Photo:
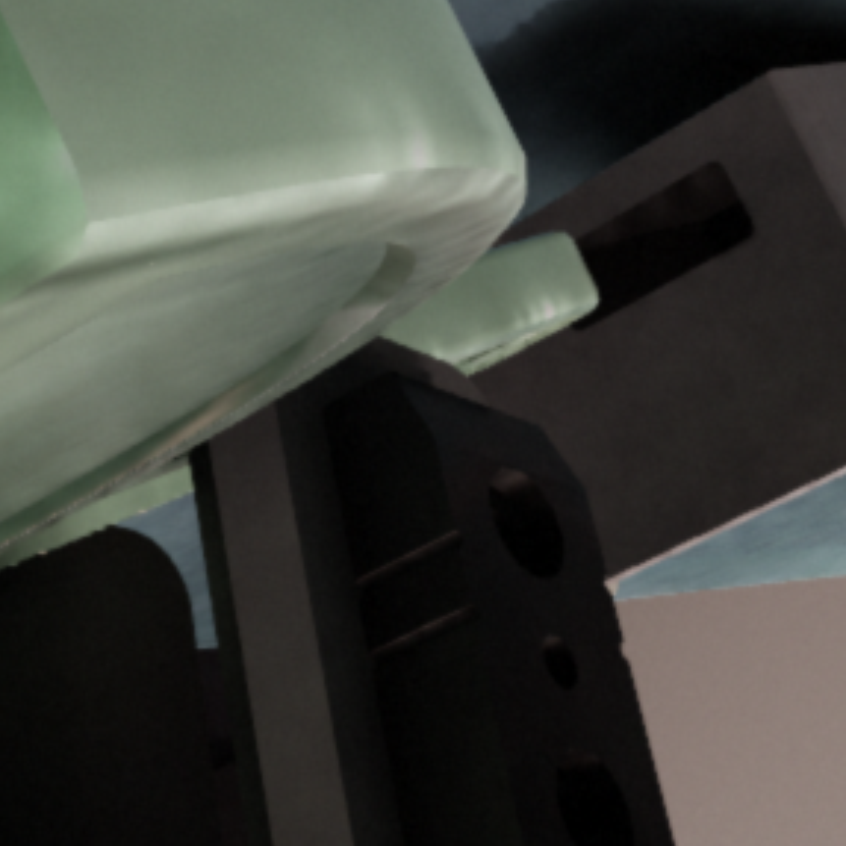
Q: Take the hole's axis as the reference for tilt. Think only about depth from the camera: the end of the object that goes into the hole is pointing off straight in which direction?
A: Away from the camera
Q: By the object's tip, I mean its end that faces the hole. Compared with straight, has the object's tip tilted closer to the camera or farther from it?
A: Farther from the camera.
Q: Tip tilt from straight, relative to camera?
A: 3° away from the camera.
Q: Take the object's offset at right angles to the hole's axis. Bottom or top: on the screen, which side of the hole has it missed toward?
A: bottom
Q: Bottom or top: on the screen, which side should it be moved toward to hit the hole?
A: top
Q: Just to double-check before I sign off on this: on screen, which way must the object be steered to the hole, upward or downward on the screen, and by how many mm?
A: Upward, 2.0 mm
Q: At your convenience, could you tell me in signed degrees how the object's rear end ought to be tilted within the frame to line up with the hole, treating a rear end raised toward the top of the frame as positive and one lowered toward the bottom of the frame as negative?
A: +2°
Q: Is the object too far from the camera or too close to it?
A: Too close to the camera, by 1.4 mm.
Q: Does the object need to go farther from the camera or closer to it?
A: Farther from the camera, by 1.4 mm.
